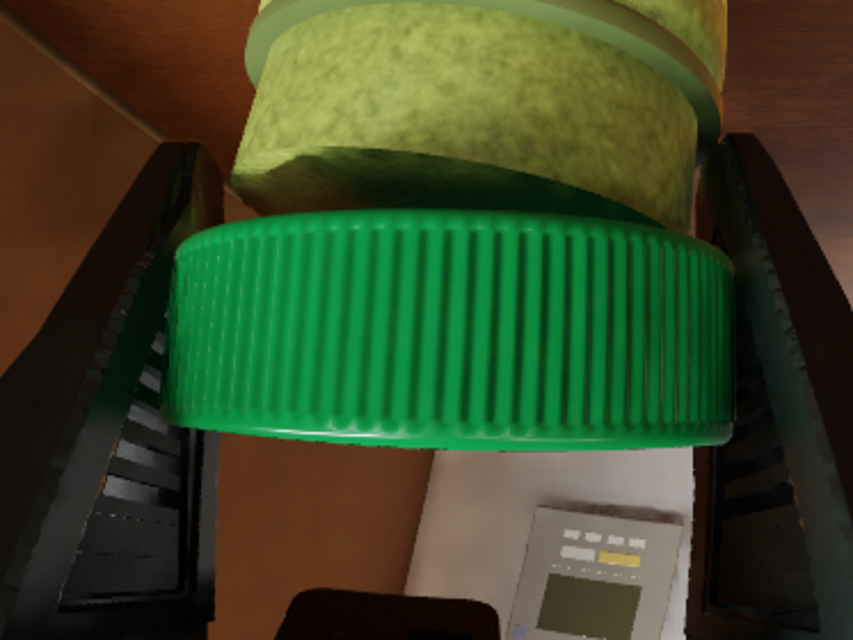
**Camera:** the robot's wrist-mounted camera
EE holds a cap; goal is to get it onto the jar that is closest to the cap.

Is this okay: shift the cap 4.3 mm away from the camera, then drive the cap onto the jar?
No. Swing the cap's back end 9° left, pivoting on its leading end. Then make that move, and guide it straight on.
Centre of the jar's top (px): (453, 239)
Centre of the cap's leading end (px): (453, 285)
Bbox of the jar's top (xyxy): [228, 147, 689, 296]
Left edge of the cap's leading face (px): (183, 267)
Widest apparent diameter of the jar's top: 467 px
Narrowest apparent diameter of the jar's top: 126 px
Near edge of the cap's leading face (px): (471, 208)
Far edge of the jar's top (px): (444, 285)
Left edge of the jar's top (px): (230, 192)
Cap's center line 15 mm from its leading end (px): (447, 407)
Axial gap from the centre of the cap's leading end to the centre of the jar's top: 7.0 mm
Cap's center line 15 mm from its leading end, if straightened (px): (427, 404)
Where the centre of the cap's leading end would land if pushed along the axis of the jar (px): (464, 232)
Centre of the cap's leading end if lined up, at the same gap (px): (442, 290)
